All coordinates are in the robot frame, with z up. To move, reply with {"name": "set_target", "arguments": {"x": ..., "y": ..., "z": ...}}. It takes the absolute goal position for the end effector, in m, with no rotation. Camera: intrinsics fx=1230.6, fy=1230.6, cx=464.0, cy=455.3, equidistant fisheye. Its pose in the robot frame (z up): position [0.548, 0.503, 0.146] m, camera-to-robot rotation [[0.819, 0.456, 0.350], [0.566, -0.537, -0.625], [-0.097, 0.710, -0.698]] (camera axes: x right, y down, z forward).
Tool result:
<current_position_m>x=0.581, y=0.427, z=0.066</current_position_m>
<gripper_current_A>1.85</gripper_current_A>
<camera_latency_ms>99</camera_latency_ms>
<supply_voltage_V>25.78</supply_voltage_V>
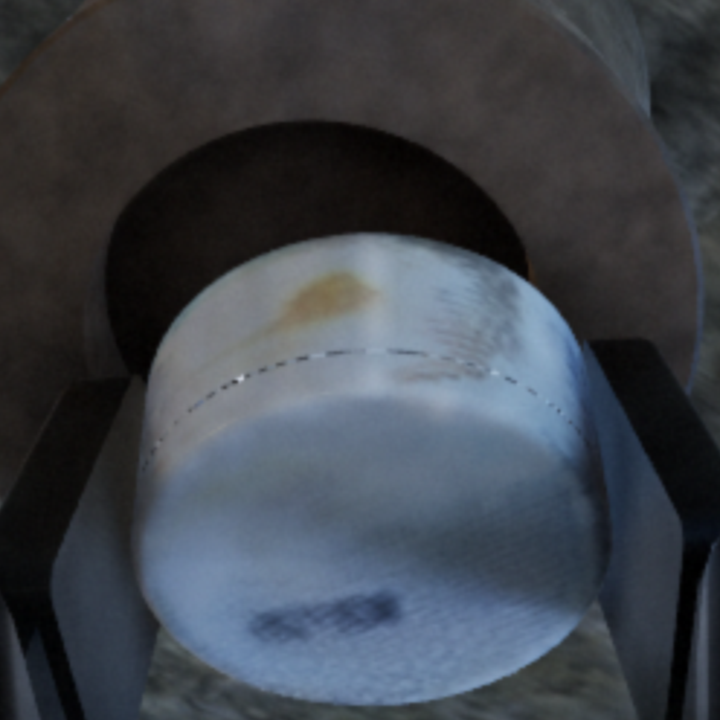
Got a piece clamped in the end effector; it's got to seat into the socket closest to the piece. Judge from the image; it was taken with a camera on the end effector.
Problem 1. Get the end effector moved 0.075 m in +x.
{"name": "set_target", "arguments": {"x": 0.656, "y": 0.427, "z": 0.066}}
